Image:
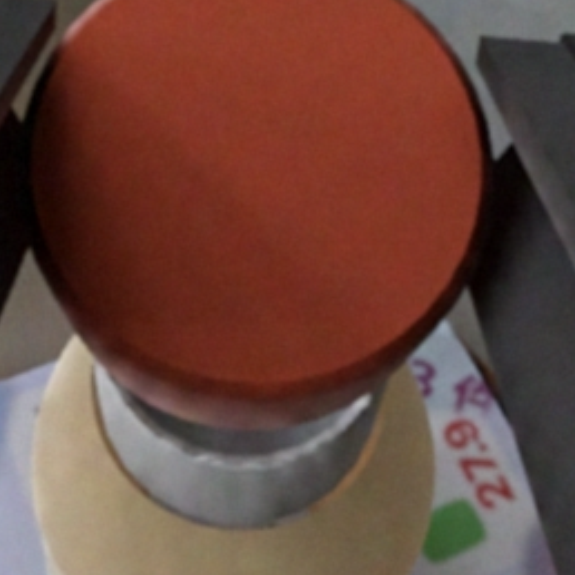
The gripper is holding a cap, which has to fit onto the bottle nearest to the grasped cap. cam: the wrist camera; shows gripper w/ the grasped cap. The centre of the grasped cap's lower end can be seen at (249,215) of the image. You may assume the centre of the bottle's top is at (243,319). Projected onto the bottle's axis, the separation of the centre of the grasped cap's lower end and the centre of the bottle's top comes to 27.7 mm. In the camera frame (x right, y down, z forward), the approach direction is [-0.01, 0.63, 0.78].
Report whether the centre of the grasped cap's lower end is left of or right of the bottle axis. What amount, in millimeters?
0 mm
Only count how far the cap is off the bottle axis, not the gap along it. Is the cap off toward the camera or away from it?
toward
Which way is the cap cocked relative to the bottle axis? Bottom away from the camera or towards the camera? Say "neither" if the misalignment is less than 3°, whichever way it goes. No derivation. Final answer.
away
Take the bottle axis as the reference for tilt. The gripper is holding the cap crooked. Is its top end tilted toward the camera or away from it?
toward
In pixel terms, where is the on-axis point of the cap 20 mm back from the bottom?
(255,150)
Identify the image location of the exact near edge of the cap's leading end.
(231,429)
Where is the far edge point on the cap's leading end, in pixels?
(264,30)
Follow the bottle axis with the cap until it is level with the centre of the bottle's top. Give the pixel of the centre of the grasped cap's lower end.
(240,335)
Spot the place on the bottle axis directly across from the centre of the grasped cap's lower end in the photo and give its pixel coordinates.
(253,197)
